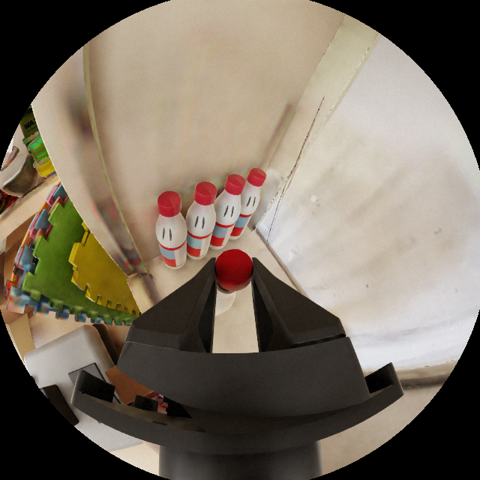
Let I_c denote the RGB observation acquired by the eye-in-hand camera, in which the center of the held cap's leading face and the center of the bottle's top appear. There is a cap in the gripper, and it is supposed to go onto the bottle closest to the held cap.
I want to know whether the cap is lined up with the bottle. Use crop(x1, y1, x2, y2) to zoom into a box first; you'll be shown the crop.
crop(180, 210, 280, 310)
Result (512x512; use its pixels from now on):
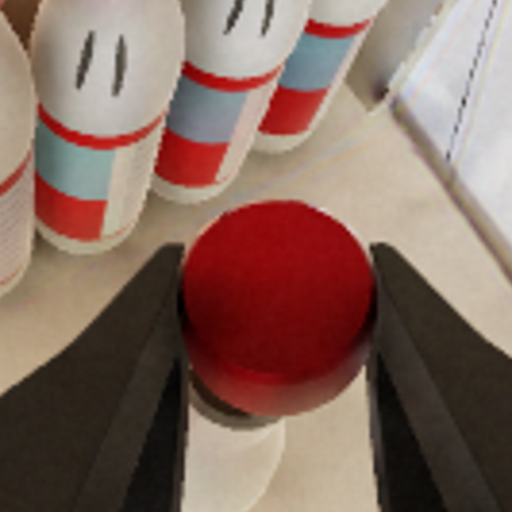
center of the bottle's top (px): (241, 365)
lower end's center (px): (277, 325)
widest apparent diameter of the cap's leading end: 190 px
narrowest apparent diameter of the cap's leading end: 176 px
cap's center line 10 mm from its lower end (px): (277, 297)
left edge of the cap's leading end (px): (182, 323)
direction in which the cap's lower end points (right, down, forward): [-0.03, 0.52, 0.85]
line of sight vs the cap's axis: 20°
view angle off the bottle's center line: 21°
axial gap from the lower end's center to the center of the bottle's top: 24 mm
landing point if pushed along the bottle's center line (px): (240, 374)
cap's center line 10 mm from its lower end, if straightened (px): (298, 299)
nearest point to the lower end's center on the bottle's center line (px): (278, 315)
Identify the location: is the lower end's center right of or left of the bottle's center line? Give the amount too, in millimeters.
0 mm
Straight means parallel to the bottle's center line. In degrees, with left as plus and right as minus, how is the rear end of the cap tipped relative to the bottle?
+15°
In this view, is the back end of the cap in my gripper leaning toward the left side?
Yes
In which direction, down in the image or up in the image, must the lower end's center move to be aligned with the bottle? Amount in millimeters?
up, 2 mm
